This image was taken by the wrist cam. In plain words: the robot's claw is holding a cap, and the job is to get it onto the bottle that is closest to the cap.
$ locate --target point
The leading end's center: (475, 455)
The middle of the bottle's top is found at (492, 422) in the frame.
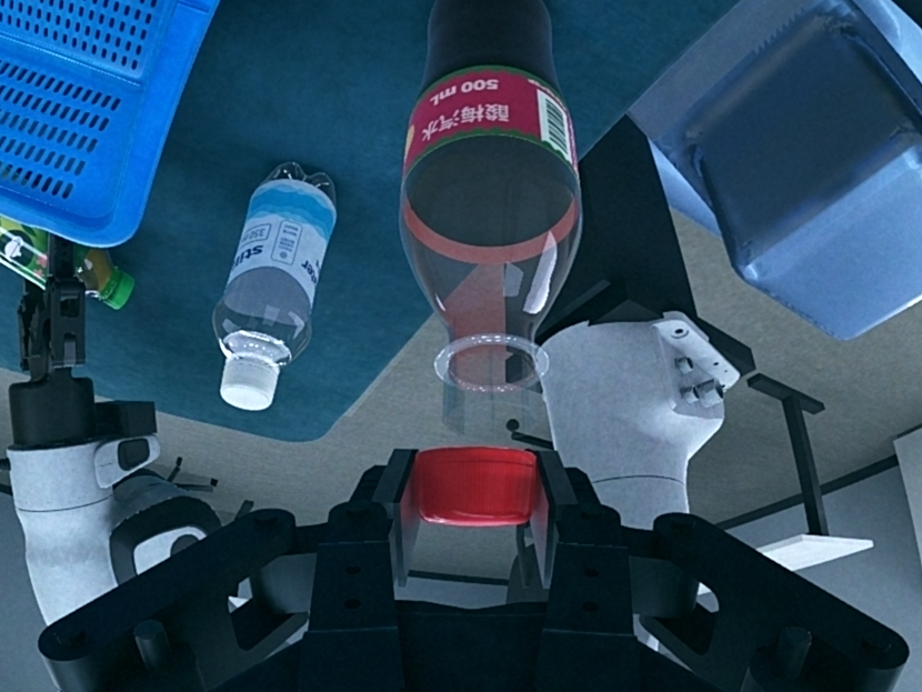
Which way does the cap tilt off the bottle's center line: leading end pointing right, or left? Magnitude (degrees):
1° right
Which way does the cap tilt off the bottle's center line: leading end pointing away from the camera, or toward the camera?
toward
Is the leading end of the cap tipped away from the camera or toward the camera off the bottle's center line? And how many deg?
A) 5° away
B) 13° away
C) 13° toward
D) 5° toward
C
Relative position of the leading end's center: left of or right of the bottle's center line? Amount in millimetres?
4.4 mm left
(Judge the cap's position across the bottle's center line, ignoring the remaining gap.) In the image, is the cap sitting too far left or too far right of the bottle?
Left
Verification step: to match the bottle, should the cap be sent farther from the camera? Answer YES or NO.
NO
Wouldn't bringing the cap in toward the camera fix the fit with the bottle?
Yes
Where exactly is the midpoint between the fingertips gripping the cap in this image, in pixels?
(475, 491)
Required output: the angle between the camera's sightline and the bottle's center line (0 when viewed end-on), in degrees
65
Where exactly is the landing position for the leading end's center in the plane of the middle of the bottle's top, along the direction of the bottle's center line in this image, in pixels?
(475, 428)
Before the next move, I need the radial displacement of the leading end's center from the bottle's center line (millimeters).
6.0
